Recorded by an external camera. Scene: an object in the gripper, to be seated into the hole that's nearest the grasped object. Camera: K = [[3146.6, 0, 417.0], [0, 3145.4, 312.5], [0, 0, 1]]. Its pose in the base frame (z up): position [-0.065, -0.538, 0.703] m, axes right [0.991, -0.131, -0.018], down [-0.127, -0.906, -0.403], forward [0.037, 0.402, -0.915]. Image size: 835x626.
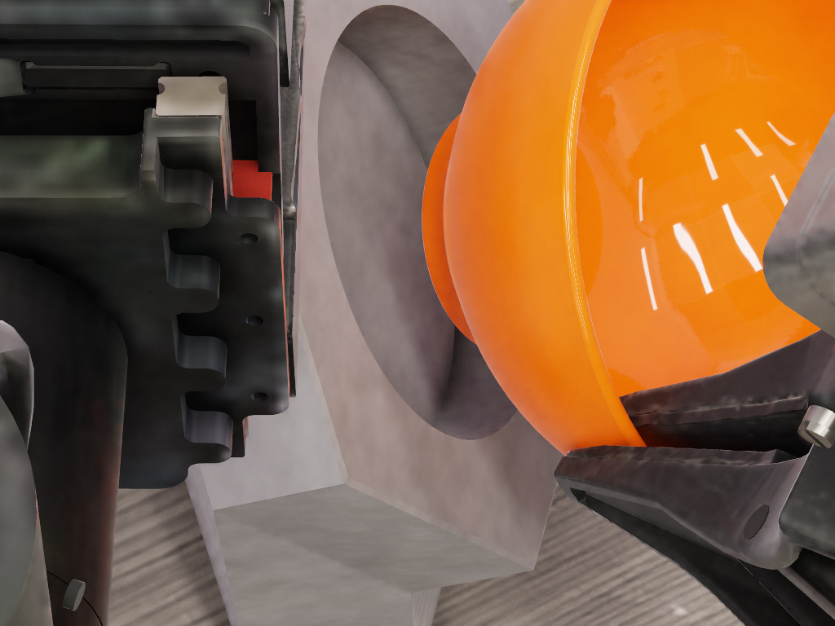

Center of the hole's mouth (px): [435, 221]
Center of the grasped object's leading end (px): [496, 227]
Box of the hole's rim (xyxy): [317, 5, 539, 439]
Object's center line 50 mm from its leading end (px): [718, 212]
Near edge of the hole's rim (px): [330, 245]
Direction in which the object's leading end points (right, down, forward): [-0.79, 0.04, 0.61]
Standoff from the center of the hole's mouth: 14.8 mm
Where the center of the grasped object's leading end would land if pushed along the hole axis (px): [429, 243]
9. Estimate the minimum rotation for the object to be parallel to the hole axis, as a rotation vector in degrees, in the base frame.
[-5, 7, 11]
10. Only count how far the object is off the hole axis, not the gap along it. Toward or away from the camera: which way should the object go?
Away from the camera
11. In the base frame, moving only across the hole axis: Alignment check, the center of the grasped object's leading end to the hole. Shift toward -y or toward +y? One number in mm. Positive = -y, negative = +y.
-5.4
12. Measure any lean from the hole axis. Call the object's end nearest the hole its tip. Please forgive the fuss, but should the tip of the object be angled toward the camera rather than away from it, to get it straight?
Yes
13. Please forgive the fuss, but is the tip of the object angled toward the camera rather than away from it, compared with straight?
No
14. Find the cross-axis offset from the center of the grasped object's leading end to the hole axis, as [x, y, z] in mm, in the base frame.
[1.8, 5.4, -1.9]
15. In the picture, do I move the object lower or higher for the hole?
Move it higher in the picture.
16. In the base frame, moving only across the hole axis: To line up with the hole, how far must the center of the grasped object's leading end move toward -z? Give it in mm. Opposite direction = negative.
1.9
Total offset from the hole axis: 6.1 mm
